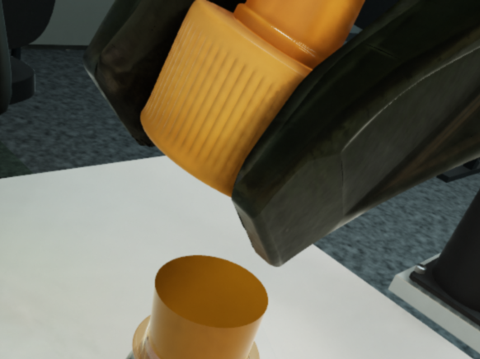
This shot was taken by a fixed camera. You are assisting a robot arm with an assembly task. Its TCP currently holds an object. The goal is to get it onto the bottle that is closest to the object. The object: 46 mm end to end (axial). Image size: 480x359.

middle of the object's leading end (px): (221, 159)
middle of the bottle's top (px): (212, 288)
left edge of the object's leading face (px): (141, 113)
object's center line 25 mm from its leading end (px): (301, 13)
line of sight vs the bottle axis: 53°
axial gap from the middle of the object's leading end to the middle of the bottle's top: 30.2 mm
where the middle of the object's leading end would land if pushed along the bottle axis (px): (191, 292)

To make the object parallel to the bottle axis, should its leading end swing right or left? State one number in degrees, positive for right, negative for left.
16

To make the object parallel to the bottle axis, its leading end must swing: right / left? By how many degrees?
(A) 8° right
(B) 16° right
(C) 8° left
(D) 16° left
B

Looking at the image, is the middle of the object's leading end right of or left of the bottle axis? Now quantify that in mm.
left, 4.1 mm

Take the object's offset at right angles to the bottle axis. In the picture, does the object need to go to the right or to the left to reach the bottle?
It needs to go to the right.

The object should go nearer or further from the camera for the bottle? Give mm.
Further, 3.2 mm.

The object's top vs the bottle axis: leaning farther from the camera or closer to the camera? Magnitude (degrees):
farther, 6°
